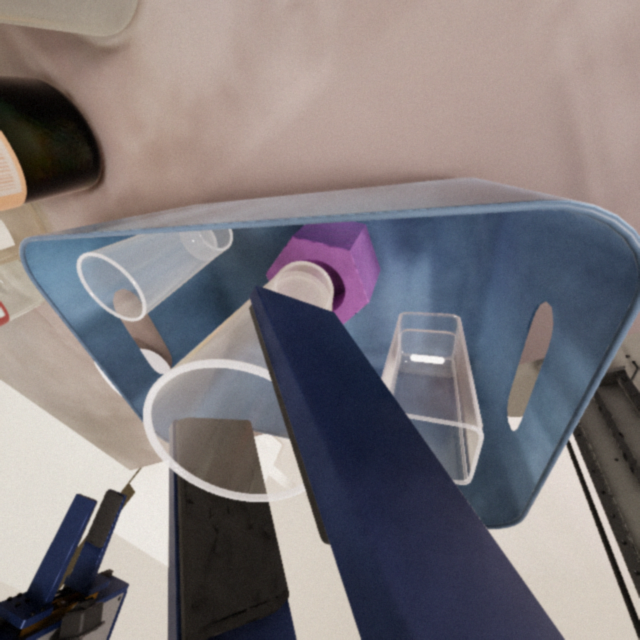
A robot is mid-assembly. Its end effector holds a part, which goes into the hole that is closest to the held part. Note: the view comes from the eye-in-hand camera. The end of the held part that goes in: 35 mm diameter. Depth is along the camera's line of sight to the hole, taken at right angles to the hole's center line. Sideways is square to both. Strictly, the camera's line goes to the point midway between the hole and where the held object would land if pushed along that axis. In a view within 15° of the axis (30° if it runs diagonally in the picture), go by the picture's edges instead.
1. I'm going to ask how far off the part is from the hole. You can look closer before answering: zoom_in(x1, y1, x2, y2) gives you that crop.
zoom_in(130, 130, 490, 490)
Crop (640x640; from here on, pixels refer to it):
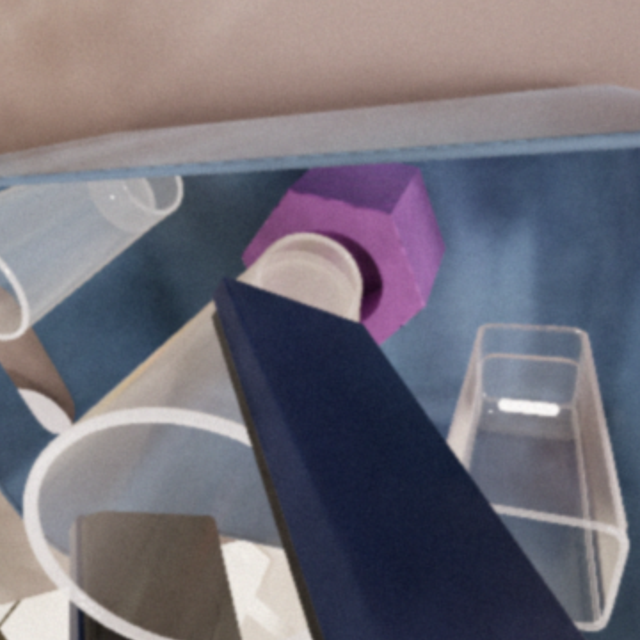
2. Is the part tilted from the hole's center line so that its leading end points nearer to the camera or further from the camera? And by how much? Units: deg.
16° further
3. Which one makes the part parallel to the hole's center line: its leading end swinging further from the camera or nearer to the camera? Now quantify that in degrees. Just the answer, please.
16° nearer
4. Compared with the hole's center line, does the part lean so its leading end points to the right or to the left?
Left
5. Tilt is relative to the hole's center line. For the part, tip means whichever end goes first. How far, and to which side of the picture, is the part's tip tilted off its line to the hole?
5° to the left
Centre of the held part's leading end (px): [308, 285]
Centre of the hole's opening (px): [329, 281]
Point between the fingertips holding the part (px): [212, 434]
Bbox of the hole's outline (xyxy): [278, 230, 382, 326]
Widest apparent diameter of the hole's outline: 110 px
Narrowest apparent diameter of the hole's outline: 89 px
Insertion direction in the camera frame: [0.31, -0.57, 0.76]
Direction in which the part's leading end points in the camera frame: [0.11, -0.43, 0.89]
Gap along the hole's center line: 7 mm
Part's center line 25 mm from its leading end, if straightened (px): [276, 329]
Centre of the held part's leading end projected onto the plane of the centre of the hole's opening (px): [316, 274]
